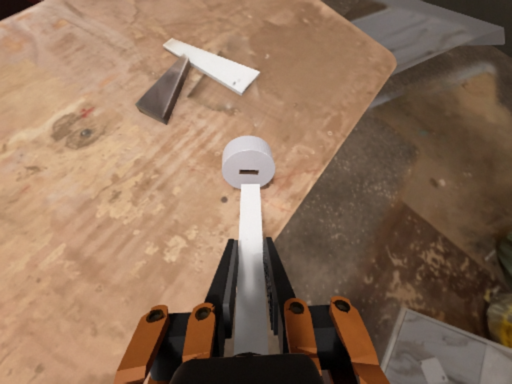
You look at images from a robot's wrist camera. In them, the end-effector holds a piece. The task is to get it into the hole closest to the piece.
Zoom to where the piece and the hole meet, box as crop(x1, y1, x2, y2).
crop(190, 150, 290, 250)
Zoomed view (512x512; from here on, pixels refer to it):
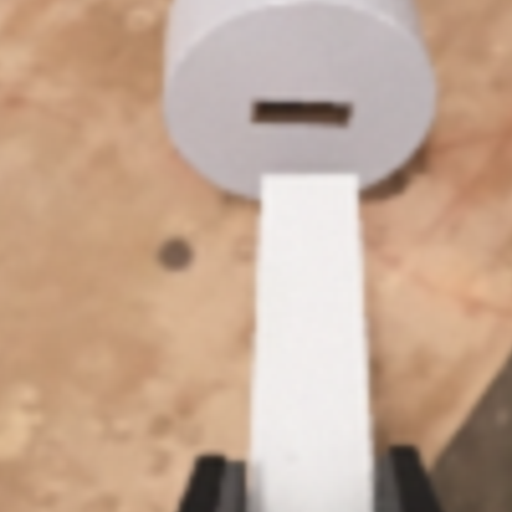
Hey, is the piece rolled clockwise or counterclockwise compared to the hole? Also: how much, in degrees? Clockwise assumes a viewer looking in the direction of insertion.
counterclockwise, 8°
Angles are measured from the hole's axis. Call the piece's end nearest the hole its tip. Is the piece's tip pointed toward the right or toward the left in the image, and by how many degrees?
Toward the right, 4°
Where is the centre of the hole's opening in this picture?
(301, 113)
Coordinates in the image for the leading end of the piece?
(309, 183)
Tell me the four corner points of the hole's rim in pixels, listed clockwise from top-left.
(258, 101), (348, 104), (344, 125), (256, 121)
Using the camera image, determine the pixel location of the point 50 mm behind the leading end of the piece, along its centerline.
(310, 377)
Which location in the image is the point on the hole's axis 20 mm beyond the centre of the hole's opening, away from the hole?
(307, 172)
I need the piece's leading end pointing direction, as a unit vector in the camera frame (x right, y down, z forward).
[-0.02, -0.75, 0.66]
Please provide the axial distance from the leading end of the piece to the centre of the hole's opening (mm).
24 mm
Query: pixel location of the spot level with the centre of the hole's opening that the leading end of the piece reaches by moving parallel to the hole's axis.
(302, 111)
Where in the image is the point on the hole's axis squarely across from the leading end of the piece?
(308, 185)
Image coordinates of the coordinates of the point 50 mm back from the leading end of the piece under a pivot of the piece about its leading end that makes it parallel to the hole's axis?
(328, 377)
